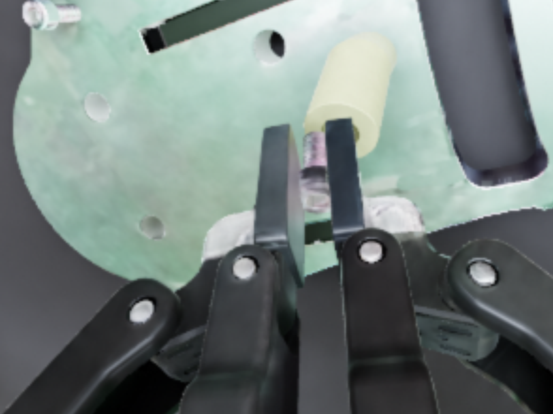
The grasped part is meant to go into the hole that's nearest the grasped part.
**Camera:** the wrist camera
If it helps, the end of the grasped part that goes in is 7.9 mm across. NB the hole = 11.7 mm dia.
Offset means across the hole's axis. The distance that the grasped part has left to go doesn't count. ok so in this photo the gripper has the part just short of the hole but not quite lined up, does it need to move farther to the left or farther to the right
farther to the right
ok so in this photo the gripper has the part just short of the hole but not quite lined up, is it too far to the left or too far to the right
too far to the left
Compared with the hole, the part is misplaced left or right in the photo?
Left
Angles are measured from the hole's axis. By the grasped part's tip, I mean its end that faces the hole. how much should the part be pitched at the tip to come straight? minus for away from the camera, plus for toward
+4°
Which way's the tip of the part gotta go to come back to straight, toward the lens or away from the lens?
Toward
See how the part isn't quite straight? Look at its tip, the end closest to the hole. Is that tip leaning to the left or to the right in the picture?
Left
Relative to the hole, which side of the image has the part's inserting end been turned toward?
Left
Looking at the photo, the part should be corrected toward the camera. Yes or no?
Yes
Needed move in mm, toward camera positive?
4.0 mm
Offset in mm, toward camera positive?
-4.0 mm
